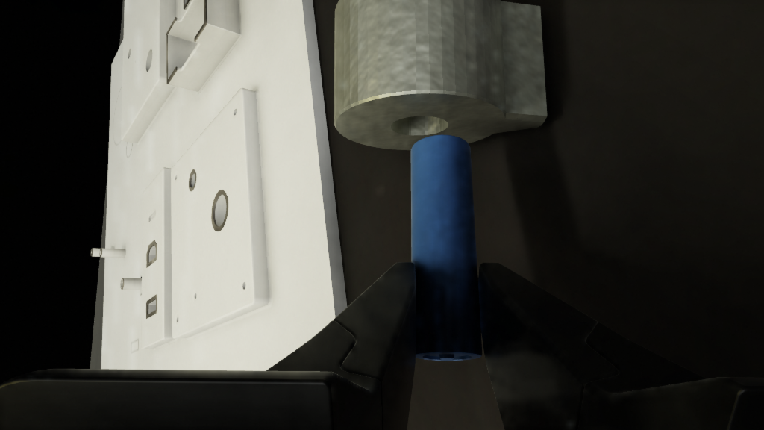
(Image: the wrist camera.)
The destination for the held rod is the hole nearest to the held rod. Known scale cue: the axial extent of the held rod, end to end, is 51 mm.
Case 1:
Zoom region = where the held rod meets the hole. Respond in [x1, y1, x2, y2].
[320, 20, 650, 350]
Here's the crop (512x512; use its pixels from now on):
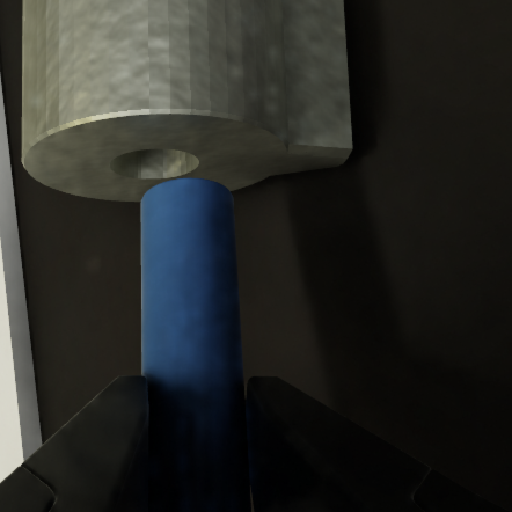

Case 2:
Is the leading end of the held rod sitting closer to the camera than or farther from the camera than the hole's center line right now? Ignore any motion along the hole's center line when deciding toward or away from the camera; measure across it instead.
Closer

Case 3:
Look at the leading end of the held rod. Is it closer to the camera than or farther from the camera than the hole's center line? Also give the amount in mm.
7.4 mm closer

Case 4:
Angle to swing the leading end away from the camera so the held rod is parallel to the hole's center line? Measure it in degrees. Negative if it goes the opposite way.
-13.0

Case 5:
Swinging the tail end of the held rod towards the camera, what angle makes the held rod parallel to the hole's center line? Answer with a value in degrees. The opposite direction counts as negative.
-13.0

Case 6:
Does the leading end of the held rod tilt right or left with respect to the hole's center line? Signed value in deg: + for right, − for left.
0.0
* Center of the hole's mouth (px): (154, 164)
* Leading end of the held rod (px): (186, 195)
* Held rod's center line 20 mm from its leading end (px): (190, 313)
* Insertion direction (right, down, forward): [-0.01, -0.99, 0.16]
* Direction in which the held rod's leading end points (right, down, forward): [0.01, -0.93, 0.37]
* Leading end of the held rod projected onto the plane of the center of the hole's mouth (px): (185, 148)
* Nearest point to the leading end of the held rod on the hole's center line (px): (155, 209)
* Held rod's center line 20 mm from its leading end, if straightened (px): (190, 321)
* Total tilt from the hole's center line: 13.0 degrees
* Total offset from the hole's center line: 9.0 mm
